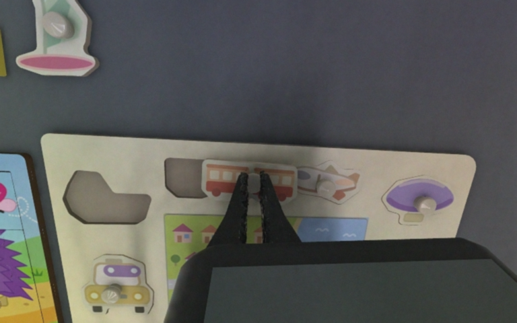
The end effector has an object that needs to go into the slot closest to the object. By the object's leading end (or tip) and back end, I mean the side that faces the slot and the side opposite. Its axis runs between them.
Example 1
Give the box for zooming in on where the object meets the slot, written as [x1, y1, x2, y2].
[140, 60, 400, 320]
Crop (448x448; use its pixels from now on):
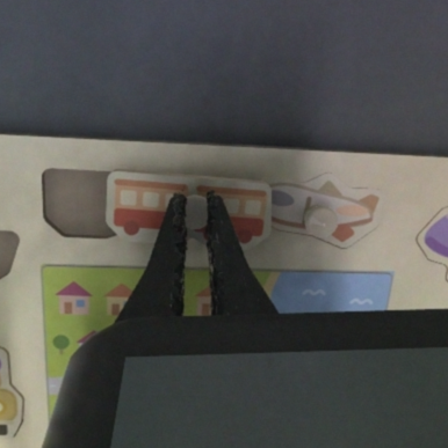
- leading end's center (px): (190, 209)
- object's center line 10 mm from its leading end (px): (191, 217)
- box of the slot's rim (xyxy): [42, 167, 207, 242]
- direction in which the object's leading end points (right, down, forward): [-0.05, -0.22, 0.97]
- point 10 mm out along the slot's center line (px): (121, 215)
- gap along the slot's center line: 1.8 mm
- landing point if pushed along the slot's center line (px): (190, 207)

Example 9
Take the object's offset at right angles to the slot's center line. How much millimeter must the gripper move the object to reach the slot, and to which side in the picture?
24.5 mm to the left

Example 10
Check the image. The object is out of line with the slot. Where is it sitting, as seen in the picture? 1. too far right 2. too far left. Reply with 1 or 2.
1

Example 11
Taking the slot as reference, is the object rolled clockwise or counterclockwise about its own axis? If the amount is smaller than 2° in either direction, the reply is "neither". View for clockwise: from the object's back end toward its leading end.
neither

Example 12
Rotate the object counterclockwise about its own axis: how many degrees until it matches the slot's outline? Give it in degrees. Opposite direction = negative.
1

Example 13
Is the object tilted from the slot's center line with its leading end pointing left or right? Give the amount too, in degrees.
0°

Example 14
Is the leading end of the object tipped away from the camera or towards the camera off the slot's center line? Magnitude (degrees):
away, 1°
